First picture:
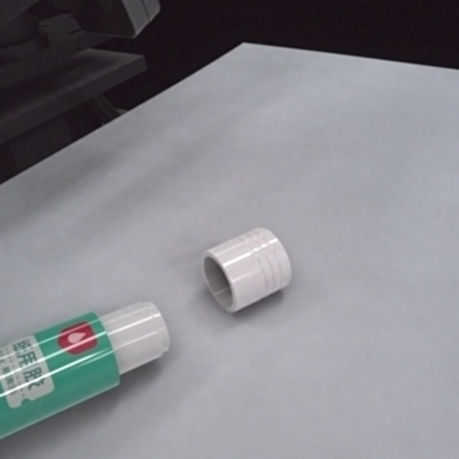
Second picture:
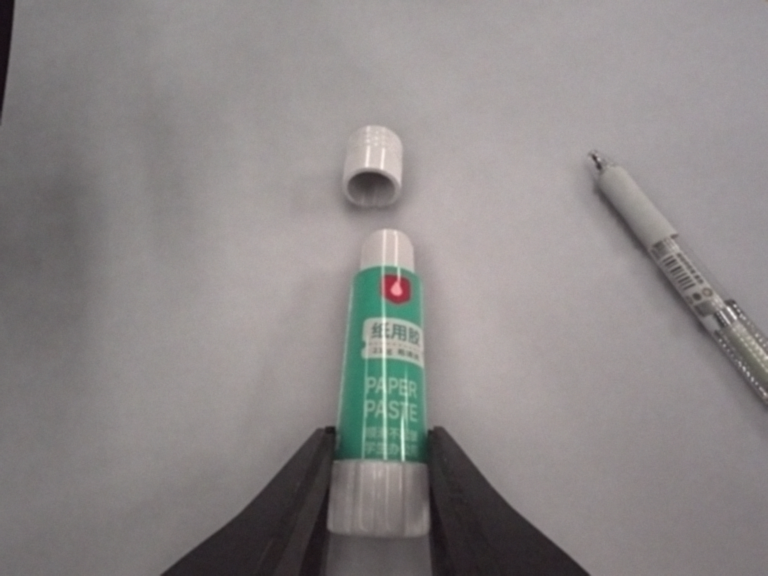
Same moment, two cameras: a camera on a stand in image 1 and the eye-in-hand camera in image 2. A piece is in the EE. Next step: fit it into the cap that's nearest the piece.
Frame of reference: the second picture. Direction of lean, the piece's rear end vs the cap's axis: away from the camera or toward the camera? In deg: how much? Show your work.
Leading end at [388, 244]
50 mm back along its center line: [383, 370]
If it were straight, that would be at [380, 375]
The difference has a component of 3.6 px toward the camera
At about 0.68 px/mm, that's 3.6 / 0.68 = 5.3 mm
Its rear end leans asin(5.3 / 50) = 6° that way, so its leading end points away from the camera
Answer: toward, 6 deg
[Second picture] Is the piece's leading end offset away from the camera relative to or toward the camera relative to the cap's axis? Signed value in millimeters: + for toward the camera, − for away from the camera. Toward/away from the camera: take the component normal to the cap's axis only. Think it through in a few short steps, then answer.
The second picture: leading end at [388, 244], cap at [371, 189]
The first picture: leading end at [157, 325], cap at [217, 282]
Let g be the gap along the axis, d the offset away from the second picture's camera, and s the offset to the right in the second picture
s ≈ 8.5 mm
In the second picture it looks 19.5 mm out along the axis: 0.74 g + 0.67 d - 0.03 s = 19.5
In the first picture it looks 4.5 mm across the axis (down is positive): 0.67 d + 0.74 s = 4.5
Solving: g = 29.1 mm, d = -2.7 mm
Answer: 2.7
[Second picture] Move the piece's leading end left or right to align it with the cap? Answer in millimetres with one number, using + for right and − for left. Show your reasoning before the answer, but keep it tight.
Leading end at [388, 244], cap at [371, 189]
Gap along the axis ≈ 29.1 mm
Pushed straight in, it lands at [391, 187]
Its miss has a component of 19.7 px right
Scale that way ≈ 2.33 px/mm
Offset = 19.7 / 2.33 = 8.5 mm
Answer: -8.5
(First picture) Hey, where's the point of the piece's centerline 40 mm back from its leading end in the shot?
[38, 375]
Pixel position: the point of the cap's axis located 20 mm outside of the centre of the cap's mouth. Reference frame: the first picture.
[170, 304]
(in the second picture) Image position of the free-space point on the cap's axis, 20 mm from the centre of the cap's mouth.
[367, 227]
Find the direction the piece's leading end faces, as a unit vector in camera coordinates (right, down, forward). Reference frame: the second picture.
[0.03, -0.85, 0.53]
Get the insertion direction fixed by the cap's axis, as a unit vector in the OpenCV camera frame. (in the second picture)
[0.05, -0.90, 0.44]
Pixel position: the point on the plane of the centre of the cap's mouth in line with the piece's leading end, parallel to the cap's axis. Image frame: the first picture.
[229, 290]
